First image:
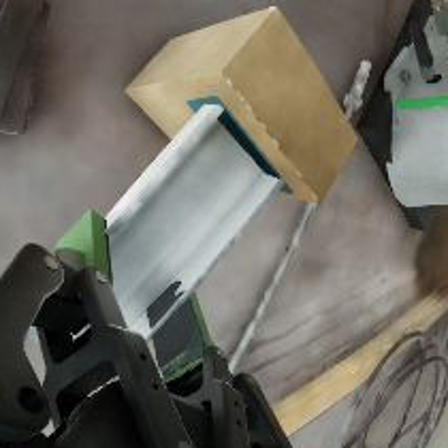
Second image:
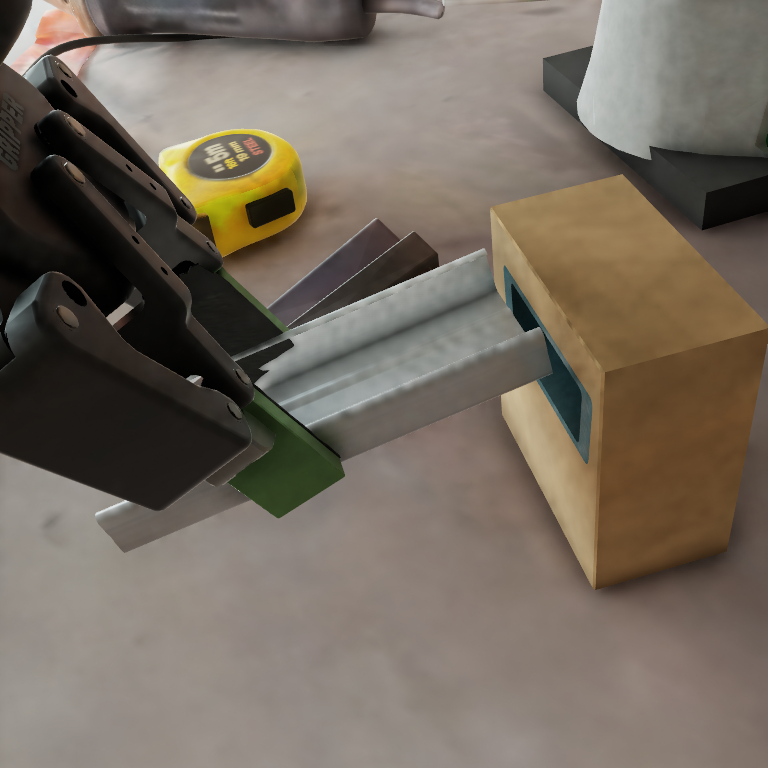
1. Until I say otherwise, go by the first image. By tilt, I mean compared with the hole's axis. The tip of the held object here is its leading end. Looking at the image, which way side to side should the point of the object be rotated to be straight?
Left
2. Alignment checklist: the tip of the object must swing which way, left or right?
left
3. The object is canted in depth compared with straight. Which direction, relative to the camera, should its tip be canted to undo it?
Away from the camera
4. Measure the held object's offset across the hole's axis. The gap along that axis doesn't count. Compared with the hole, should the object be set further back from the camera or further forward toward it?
Further back
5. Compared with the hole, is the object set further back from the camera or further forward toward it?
Further forward
